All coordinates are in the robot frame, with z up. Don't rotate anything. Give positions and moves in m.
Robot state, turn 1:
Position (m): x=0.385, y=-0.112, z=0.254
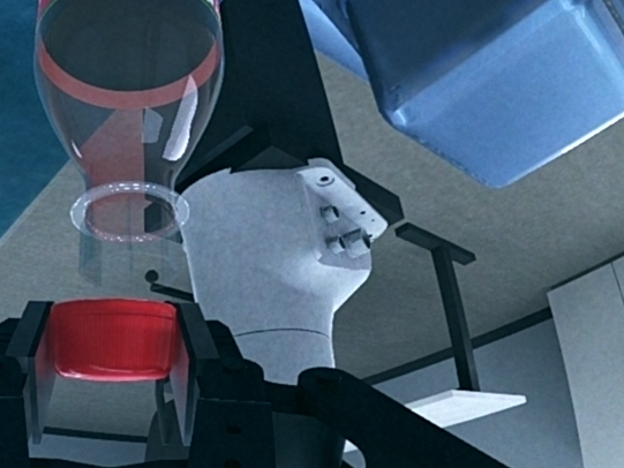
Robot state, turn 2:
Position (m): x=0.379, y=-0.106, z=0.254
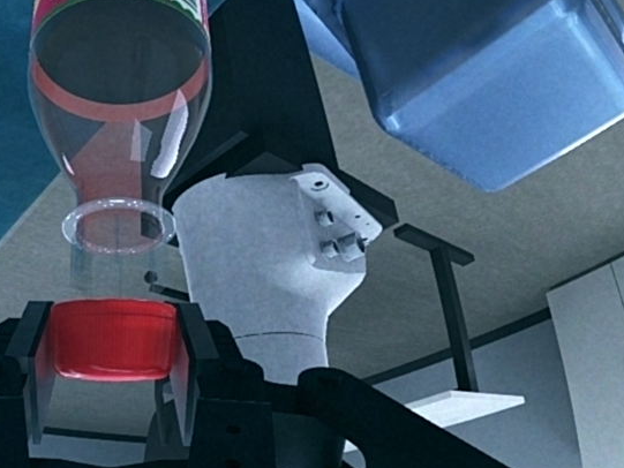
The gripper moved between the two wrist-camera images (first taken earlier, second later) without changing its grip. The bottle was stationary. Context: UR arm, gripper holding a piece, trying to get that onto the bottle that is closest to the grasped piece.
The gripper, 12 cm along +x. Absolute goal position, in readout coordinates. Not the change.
x=0.499, y=-0.106, z=0.254
